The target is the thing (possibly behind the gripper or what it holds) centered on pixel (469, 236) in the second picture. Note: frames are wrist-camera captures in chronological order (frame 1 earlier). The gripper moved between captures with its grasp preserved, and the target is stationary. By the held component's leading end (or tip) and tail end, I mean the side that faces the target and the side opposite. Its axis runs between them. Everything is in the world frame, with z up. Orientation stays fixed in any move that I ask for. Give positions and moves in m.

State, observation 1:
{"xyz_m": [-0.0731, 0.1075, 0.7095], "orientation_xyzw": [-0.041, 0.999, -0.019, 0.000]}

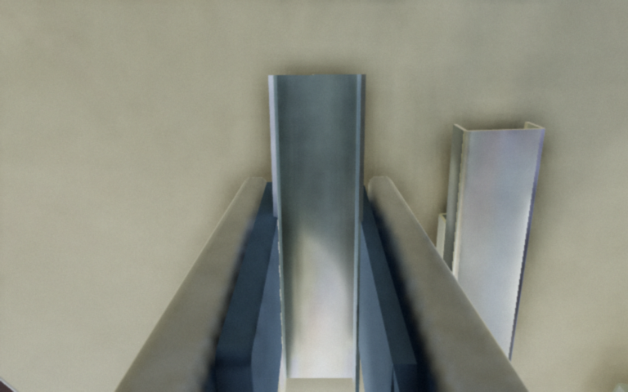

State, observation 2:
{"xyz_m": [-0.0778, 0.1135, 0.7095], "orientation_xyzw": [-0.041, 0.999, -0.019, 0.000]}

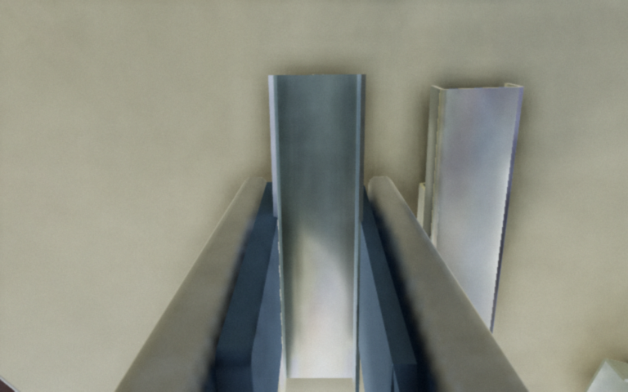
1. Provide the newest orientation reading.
[-0.041, 0.999, -0.019, 0.000]
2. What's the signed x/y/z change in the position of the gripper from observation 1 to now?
[-0.0047, 0.0060, 0.0000]
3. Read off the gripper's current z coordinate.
0.7095
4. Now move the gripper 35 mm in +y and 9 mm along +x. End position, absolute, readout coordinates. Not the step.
[-0.0688, 0.1485, 0.7095]
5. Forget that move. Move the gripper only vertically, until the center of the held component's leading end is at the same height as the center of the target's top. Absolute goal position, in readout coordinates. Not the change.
[-0.0778, 0.1135, 0.7053]
